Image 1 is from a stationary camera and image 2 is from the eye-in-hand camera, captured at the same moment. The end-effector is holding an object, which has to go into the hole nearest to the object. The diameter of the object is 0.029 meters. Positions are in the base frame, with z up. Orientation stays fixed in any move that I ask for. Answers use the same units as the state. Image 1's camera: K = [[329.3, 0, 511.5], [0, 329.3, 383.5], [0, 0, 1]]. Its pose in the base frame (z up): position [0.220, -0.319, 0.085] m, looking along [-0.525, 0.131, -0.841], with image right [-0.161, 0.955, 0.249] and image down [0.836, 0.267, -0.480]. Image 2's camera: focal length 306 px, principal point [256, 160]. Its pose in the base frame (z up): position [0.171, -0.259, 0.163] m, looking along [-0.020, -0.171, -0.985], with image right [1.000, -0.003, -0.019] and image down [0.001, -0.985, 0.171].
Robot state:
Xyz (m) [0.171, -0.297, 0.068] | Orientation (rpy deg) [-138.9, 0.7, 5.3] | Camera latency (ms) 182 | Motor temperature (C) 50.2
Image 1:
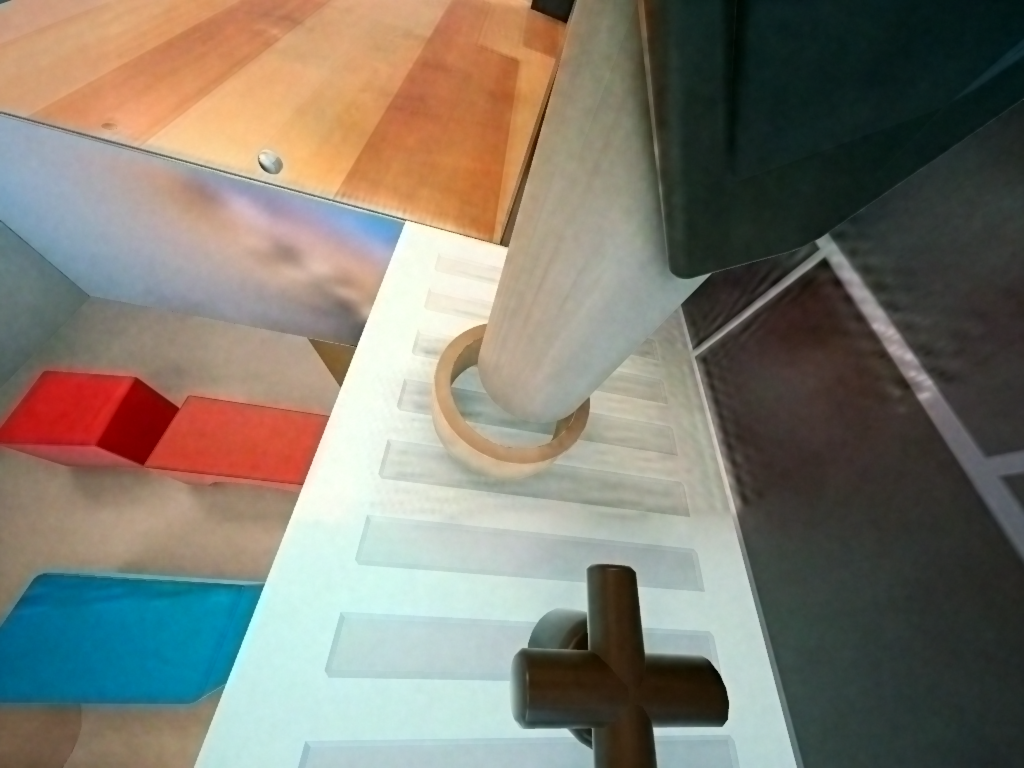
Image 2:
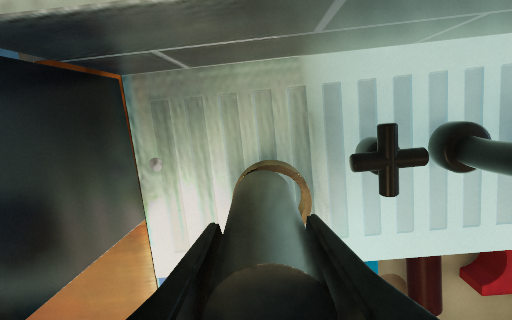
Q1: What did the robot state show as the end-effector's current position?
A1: [0.171, -0.297, 0.068]
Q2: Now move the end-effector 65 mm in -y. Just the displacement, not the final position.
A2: [0.000, -0.065, 0.000]
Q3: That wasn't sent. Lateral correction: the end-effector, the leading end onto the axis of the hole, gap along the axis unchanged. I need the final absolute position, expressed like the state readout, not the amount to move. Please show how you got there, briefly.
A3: Now at [0.171, -0.297, 0.068]
Move by [0.005, -0.003, 0.000]
x: 0.171 + 0.005 = 0.176
y: -0.297 - 0.003 = -0.300
z: 0.068 + 0.000 = 0.068
So: [0.176, -0.300, 0.068]
